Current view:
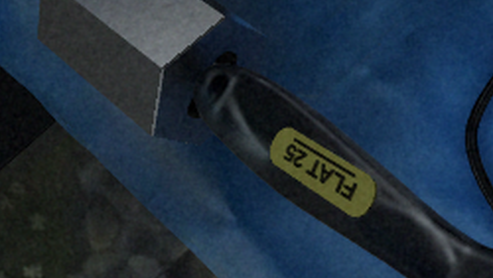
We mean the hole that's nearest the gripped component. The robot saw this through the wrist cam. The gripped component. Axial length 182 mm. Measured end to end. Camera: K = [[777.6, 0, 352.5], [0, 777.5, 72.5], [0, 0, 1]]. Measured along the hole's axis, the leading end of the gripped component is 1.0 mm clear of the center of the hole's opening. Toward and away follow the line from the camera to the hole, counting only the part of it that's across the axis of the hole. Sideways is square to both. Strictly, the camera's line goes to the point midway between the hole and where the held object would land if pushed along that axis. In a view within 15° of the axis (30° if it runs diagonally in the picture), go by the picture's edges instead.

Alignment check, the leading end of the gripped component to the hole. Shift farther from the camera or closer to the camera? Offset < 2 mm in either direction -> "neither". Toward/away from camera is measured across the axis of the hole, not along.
Farther
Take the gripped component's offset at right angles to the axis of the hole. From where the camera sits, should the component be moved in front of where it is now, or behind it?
behind
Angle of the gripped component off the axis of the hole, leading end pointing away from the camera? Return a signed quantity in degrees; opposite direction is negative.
15
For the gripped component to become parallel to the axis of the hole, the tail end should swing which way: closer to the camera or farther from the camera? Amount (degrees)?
15° farther
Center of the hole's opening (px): x=212, y=85
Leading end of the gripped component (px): x=202, y=79
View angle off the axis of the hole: 55°
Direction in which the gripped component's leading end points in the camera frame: [-0.64, -0.38, 0.67]
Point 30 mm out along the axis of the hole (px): x=288, y=143
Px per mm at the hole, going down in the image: 3.6
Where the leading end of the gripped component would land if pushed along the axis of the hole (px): x=199, y=77
